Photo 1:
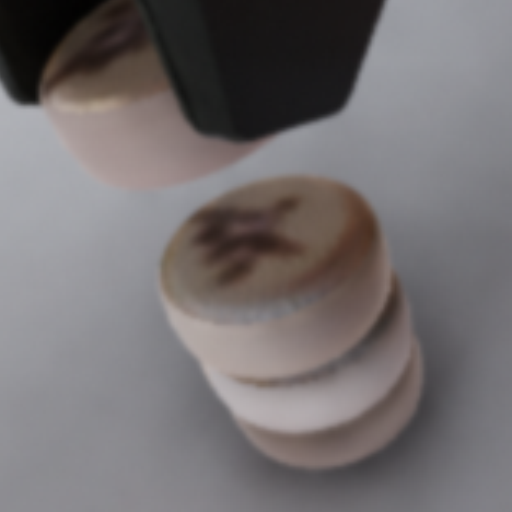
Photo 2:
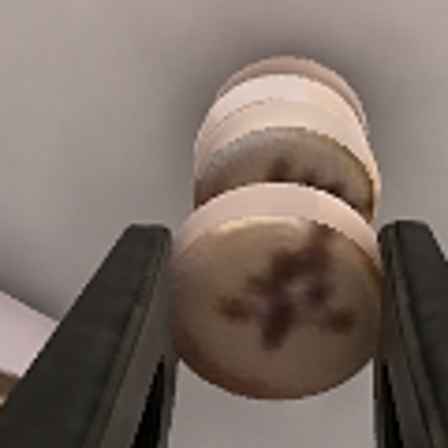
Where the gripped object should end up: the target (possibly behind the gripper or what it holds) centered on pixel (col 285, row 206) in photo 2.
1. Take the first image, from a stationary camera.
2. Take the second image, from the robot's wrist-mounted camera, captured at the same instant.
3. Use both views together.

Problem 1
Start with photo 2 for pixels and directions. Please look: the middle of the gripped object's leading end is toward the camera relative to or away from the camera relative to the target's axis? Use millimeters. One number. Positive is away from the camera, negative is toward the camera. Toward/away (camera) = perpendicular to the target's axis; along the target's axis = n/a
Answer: -2
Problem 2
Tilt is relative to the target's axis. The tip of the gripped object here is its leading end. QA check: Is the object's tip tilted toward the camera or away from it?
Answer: The tip is tilted 8° away from the camera.
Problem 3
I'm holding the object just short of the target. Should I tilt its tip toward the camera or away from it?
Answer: Toward the camera.
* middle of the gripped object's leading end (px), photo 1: (204, 101)
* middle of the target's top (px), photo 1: (262, 237)
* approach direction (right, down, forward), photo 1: [0.19, 0.72, 0.67]
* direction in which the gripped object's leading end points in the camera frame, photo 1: [0.28, 0.62, 0.73]
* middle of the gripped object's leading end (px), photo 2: (276, 275)
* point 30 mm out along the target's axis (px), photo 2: (279, 342)
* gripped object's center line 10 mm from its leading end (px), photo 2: (274, 316)
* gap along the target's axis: 19 mm
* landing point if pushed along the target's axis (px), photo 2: (280, 197)
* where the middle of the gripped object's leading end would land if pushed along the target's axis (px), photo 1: (257, 248)
